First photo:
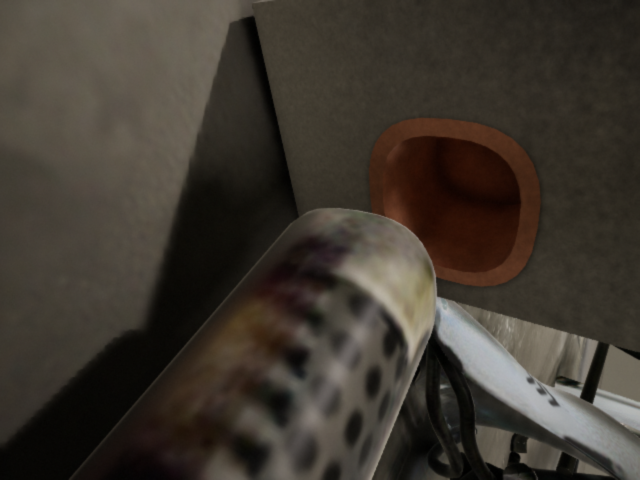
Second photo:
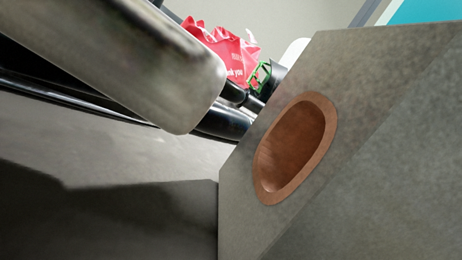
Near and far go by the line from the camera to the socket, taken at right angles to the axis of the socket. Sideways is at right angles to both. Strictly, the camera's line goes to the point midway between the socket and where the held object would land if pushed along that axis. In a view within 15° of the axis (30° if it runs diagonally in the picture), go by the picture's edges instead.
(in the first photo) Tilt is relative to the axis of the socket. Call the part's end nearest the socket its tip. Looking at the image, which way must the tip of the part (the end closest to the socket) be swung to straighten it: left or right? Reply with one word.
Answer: right
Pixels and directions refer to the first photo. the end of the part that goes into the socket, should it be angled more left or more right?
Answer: right
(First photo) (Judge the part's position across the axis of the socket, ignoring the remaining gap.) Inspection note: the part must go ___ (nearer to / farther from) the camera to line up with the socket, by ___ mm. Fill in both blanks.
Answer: Farther from, 1.9 mm
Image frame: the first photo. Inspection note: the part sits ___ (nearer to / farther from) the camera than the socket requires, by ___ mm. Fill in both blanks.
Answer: Nearer to, 1.9 mm
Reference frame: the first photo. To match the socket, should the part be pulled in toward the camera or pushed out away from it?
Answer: Pushed out
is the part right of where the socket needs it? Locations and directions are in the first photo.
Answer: no
